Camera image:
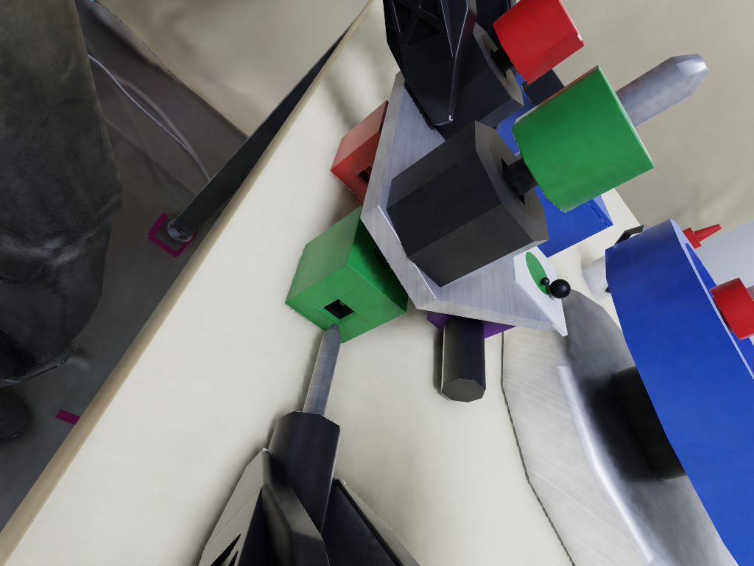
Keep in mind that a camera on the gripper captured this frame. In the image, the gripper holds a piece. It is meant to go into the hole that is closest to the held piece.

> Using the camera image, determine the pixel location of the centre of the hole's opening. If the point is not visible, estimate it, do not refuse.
(338, 311)
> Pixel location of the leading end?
(335, 325)
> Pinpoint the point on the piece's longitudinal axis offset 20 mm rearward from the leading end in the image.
(319, 390)
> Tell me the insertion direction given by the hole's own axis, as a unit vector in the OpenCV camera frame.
[0.14, -0.71, 0.69]
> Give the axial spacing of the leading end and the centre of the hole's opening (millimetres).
2.7 mm
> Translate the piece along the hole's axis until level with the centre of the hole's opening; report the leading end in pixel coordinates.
(337, 317)
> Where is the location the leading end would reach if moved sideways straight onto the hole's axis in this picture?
(336, 318)
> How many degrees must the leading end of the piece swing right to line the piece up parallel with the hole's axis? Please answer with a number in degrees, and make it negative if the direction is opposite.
0
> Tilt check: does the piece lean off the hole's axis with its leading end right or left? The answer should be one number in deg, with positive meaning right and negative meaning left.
0
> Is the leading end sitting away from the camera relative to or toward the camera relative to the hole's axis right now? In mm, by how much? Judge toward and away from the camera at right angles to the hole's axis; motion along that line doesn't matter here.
away, 3.0 mm
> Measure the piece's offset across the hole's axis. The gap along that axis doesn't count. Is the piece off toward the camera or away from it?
away
